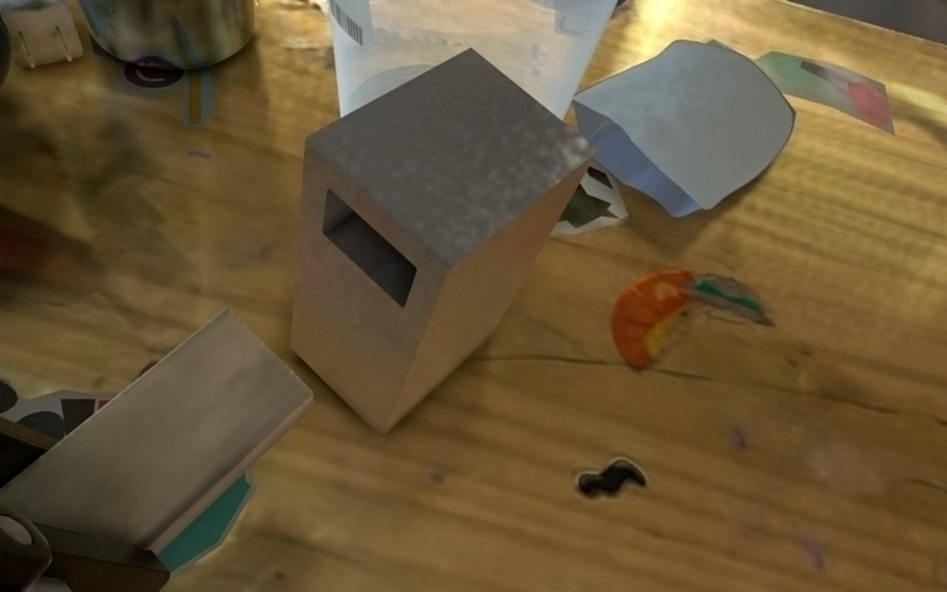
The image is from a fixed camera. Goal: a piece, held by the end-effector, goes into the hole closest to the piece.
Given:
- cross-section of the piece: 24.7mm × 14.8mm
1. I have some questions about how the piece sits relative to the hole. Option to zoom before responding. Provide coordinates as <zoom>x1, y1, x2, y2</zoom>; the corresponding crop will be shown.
<zoom>20, 70, 500, 550</zoom>
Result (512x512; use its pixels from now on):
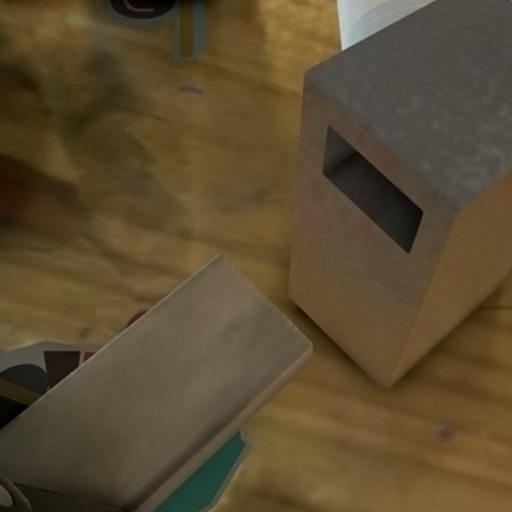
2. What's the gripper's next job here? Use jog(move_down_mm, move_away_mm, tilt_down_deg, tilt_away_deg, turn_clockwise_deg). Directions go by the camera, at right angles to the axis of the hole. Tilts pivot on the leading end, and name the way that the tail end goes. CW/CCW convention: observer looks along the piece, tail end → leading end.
jog(-6.8, -13.2, -5, -8, -6)
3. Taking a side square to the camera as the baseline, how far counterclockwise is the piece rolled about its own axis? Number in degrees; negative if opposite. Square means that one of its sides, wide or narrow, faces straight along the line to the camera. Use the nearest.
14
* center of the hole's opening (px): (369, 191)
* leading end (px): (269, 308)
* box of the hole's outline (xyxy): [322, 124, 423, 255]
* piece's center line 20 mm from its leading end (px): (184, 382)
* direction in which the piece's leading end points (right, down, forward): [0.65, -0.64, 0.41]
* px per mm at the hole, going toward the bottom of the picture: 5.2
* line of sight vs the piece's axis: 81°
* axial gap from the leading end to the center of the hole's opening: 25.7 mm
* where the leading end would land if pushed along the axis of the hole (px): (365, 235)
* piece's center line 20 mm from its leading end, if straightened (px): (179, 375)
